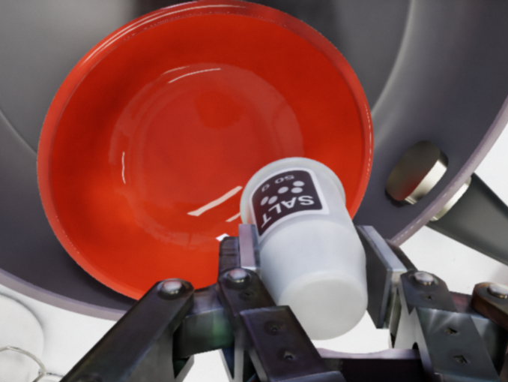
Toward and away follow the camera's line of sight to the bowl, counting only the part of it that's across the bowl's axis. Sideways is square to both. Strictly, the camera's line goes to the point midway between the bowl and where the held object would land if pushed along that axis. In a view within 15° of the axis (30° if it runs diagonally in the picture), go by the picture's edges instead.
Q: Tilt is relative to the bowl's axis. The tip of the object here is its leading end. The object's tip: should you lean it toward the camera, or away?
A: toward
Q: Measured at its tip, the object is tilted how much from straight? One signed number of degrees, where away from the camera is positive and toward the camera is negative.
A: +8°
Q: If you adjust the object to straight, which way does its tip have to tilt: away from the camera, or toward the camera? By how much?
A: Toward the camera, 8 degrees
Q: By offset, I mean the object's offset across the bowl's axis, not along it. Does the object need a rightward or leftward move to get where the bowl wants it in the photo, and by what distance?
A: Leftward, 26.7 mm
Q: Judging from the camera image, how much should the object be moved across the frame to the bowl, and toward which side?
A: 26.7 mm toward the left
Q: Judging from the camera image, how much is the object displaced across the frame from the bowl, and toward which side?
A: 26.7 mm toward the right
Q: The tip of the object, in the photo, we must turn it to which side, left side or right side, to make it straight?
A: left
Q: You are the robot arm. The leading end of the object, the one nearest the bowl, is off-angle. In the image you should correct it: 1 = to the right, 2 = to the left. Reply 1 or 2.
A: 2
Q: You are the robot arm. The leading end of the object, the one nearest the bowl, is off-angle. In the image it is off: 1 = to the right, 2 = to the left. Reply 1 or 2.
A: 1
